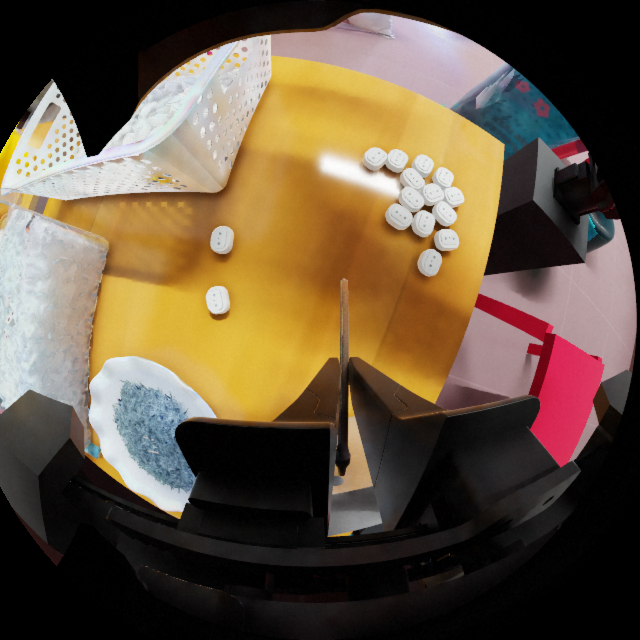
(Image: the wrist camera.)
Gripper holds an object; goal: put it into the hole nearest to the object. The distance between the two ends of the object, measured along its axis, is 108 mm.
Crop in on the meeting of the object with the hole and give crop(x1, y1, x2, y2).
crop(300, 410, 400, 510)
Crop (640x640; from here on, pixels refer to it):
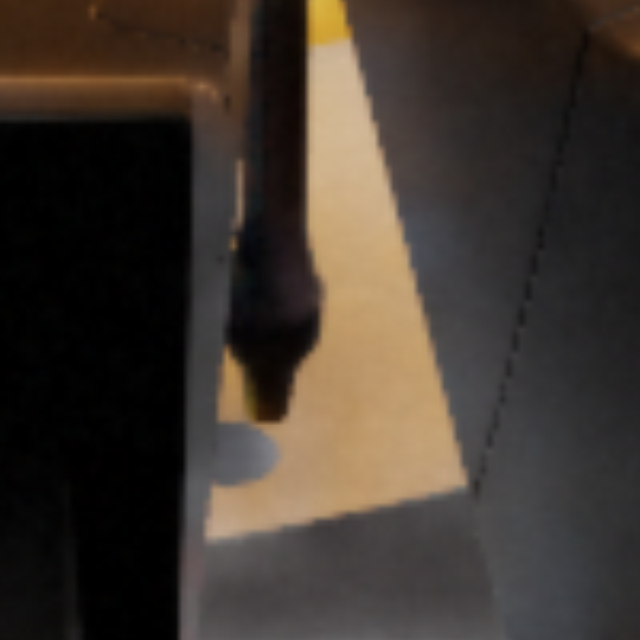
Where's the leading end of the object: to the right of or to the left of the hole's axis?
right
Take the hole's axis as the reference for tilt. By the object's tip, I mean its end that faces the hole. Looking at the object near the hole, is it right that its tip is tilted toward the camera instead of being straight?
No
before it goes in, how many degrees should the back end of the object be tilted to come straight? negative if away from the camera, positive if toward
-8°
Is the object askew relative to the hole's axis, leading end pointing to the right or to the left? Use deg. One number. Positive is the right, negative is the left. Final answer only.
+1
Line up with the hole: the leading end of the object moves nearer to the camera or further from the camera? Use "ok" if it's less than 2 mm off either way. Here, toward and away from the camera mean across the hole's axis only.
nearer
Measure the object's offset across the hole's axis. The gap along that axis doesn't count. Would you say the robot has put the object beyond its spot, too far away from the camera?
Yes
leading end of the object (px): (267, 409)
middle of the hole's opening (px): (225, 453)
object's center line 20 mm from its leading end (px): (272, 253)
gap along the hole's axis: 2.9 mm
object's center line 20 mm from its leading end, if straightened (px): (276, 233)
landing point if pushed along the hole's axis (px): (265, 432)
